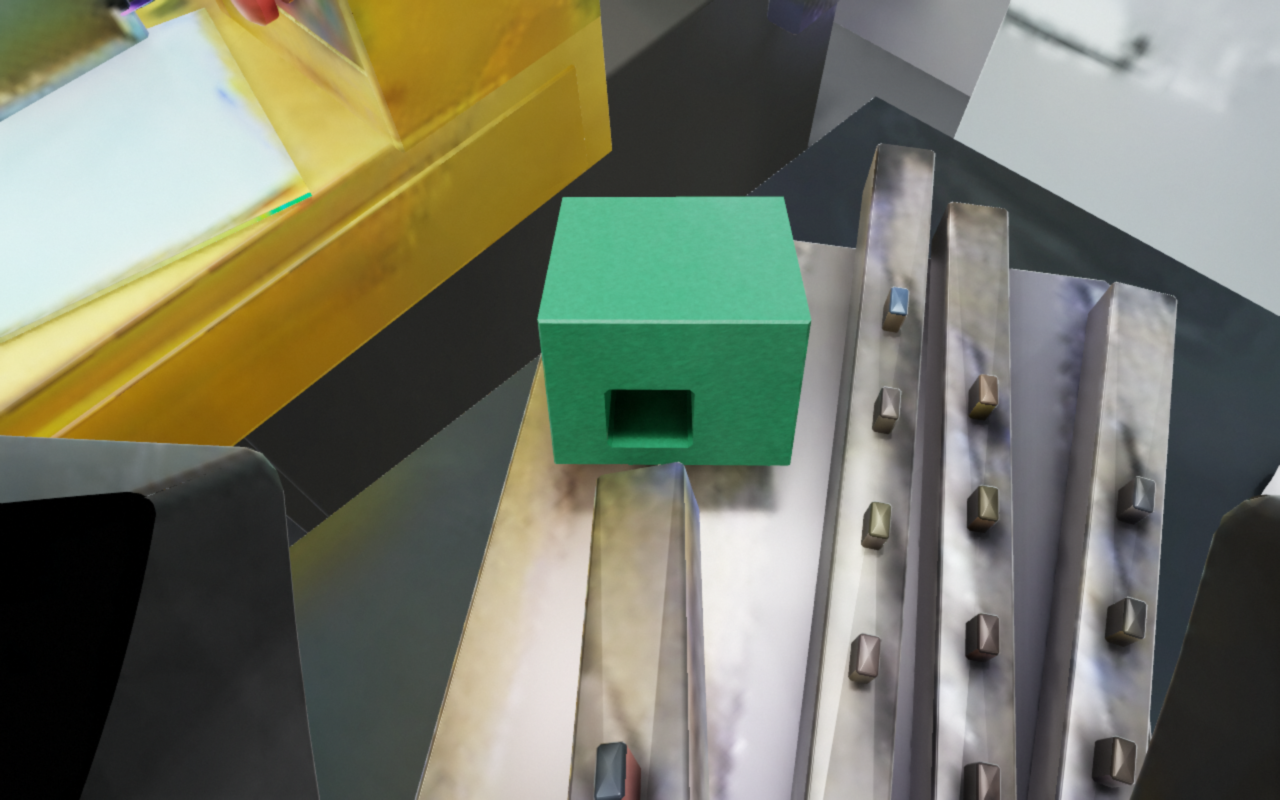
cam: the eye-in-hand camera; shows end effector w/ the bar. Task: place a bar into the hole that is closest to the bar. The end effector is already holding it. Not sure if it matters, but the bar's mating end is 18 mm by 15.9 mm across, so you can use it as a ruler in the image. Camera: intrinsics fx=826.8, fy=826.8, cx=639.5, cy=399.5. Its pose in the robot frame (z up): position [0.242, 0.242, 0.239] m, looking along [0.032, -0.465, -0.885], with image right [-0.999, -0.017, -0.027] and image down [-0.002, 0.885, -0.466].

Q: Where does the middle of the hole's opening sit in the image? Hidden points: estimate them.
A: (649, 419)

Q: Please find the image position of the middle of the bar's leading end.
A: (648, 491)

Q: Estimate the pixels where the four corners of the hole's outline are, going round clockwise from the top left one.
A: (604, 389), (694, 389), (692, 447), (607, 447)

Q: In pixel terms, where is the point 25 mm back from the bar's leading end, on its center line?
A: (646, 594)

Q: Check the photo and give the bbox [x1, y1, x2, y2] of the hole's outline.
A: [604, 389, 694, 447]

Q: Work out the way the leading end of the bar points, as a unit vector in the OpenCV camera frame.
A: [0.03, -0.67, 0.75]

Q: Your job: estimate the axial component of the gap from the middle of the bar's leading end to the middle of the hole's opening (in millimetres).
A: 17.0

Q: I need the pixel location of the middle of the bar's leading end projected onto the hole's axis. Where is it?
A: (648, 476)

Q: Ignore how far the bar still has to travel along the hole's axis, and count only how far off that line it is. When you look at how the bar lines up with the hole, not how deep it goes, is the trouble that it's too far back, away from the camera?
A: Yes

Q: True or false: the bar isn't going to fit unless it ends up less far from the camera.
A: True

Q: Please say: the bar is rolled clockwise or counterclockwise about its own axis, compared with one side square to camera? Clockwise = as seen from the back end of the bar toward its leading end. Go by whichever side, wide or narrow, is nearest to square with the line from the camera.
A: Counterclockwise

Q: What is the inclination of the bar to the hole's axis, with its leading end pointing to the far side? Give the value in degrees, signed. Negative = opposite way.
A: -1

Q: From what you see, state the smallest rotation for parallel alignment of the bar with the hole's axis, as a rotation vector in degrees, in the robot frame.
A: [1, 0, 0]

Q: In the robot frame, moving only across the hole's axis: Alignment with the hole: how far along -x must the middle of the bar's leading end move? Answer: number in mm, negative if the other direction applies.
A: 0.0

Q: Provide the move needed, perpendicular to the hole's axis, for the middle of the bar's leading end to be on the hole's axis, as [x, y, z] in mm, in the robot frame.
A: [0.0, -1.6, 4.1]

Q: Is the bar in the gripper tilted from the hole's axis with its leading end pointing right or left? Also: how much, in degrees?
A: 0°

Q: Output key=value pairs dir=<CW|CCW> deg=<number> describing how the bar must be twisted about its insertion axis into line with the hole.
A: dir=CW deg=15

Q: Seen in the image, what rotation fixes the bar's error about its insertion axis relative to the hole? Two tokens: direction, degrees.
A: clockwise 15
